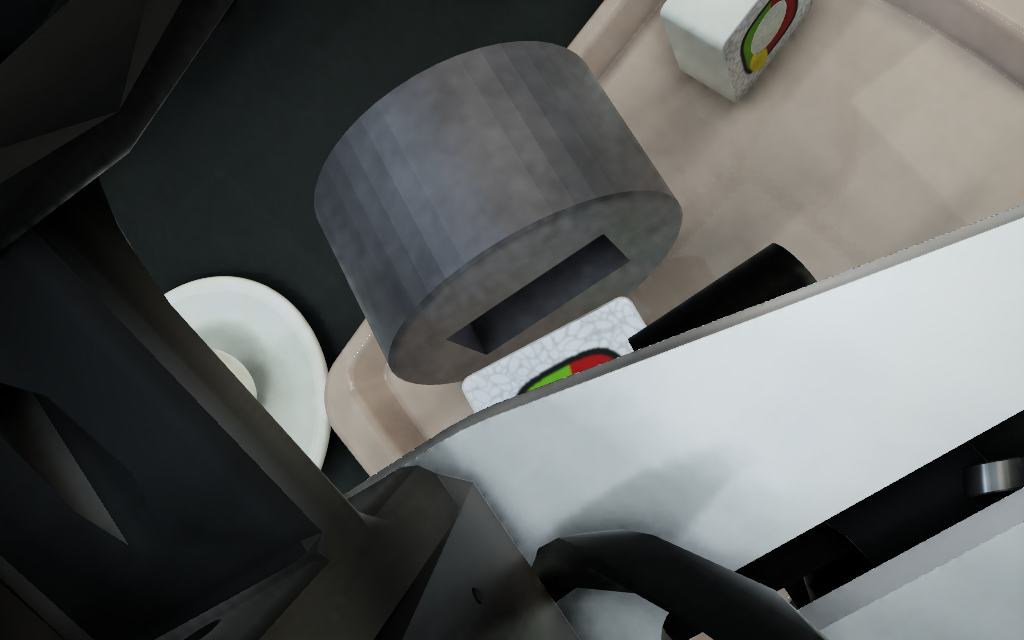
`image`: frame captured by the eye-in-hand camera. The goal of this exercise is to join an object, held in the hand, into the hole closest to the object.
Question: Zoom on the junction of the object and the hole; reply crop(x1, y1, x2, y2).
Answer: crop(270, 120, 660, 510)
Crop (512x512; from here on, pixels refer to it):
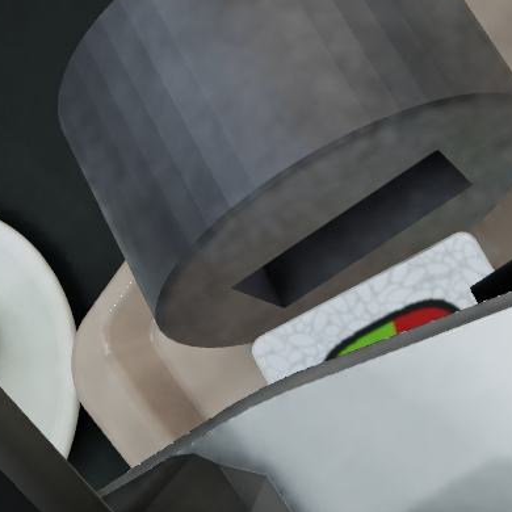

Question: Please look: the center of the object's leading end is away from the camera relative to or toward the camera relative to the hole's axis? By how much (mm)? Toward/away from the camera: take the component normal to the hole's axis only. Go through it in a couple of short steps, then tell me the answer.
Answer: Leading end at [362, 302], hole at [355, 234]
Gap along the axis ≈ 10.4 mm
Pushed straight in, it lands at [332, 248]
Its miss has a component of 0.4 px away from the camera
Scale that way ≈ 2.13 px/mm
Offset = 0.4 / 2.13 = 0.2 mm
Answer: 0.2 mm away

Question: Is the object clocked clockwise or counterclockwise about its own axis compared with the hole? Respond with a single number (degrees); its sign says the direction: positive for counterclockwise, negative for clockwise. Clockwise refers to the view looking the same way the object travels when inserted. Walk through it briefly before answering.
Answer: Across its leading end, its midline runs from [258, 358] to [465, 247]
Matched to the hole, that would run from [267, 363] to [461, 239]
So it's rolled about 16° clockwise
Answer: -16

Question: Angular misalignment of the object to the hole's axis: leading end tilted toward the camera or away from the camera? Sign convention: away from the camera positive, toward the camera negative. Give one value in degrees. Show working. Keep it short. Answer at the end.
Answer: If it were straight, the object would be seen about 73° from end-on
It's seen about 74° from end-on
Its tail end leans 74 - 73 = 1° away from the camera, so its leading end points toward the camera
Answer: -1

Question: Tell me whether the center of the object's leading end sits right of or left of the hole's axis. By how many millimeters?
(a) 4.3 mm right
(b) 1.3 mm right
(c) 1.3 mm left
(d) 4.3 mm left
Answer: d

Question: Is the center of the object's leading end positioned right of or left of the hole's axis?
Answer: Left
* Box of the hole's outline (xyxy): [229, 149, 473, 308]
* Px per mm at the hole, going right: 6.3
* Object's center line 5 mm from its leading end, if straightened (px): [377, 329]
